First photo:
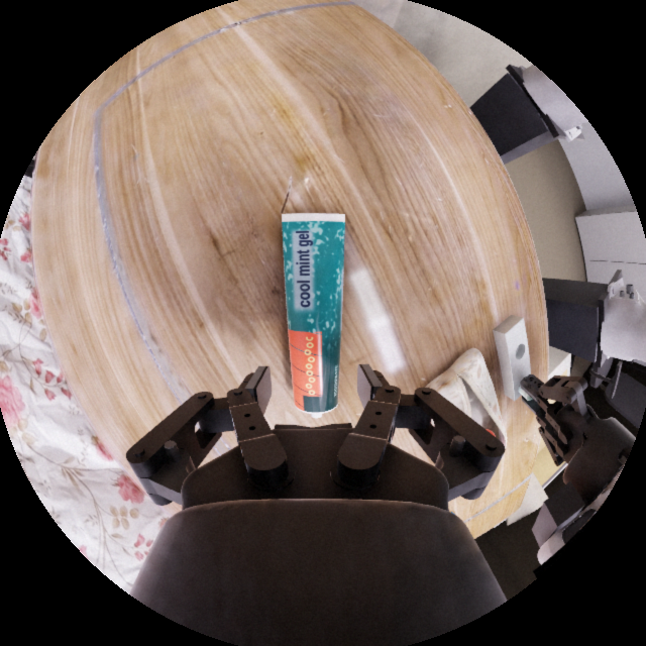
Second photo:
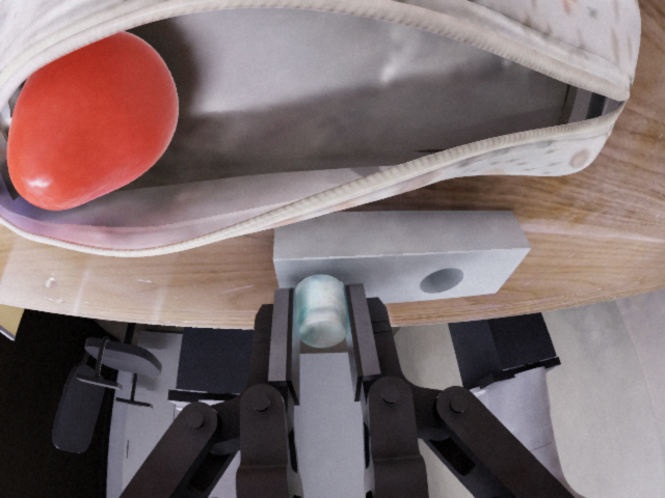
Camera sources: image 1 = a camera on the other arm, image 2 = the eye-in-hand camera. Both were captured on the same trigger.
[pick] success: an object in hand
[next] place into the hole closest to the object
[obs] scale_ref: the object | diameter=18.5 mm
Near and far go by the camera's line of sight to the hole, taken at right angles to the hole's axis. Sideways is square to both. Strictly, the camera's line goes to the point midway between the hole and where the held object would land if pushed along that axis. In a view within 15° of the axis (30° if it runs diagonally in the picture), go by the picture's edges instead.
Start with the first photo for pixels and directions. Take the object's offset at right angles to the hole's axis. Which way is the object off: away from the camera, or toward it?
toward
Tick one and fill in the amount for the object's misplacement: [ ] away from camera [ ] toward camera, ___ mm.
Toward camera, 3 mm
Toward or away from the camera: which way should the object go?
Away from the camera
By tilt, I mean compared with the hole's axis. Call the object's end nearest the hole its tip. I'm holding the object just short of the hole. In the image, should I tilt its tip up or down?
Down
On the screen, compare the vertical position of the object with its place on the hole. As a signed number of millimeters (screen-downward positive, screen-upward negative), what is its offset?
+3 mm
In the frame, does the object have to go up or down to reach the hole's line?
It has to go up in the frame.
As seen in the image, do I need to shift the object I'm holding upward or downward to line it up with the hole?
upward
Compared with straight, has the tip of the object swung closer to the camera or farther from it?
farther
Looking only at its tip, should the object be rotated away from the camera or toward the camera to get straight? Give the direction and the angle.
Toward the camera, 8°
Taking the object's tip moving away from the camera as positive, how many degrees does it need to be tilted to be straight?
-8°
